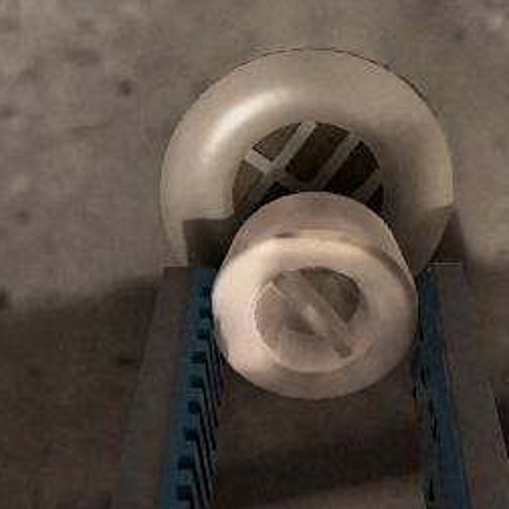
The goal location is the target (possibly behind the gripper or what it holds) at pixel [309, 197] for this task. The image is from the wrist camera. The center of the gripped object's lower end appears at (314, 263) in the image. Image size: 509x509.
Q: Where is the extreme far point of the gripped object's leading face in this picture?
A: (327, 331)
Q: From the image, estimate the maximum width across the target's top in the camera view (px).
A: 277 px
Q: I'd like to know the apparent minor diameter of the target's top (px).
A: 259 px
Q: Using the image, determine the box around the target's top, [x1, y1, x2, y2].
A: [168, 63, 445, 322]
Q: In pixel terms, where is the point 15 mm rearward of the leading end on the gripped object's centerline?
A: (314, 315)
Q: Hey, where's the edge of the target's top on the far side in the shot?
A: (330, 321)
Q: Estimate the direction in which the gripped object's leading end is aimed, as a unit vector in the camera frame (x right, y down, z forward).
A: [-0.02, -0.36, 0.93]
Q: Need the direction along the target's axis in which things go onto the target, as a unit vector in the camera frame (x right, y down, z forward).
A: [-0.09, -0.20, 0.97]
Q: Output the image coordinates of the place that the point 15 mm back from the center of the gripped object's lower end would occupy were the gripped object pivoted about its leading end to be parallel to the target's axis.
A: (320, 303)
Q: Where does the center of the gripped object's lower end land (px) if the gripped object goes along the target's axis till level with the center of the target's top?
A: (311, 247)
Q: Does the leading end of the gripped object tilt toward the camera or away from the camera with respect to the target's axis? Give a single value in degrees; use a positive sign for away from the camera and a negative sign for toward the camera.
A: -8.7
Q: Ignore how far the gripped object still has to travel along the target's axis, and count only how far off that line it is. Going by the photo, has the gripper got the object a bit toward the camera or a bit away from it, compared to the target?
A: A bit away from the camera, 10.4 mm.
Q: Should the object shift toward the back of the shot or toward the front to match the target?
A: Toward the front
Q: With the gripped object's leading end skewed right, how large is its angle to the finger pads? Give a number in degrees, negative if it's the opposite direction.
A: 0.5
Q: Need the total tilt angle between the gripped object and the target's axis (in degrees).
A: 10.4 degrees
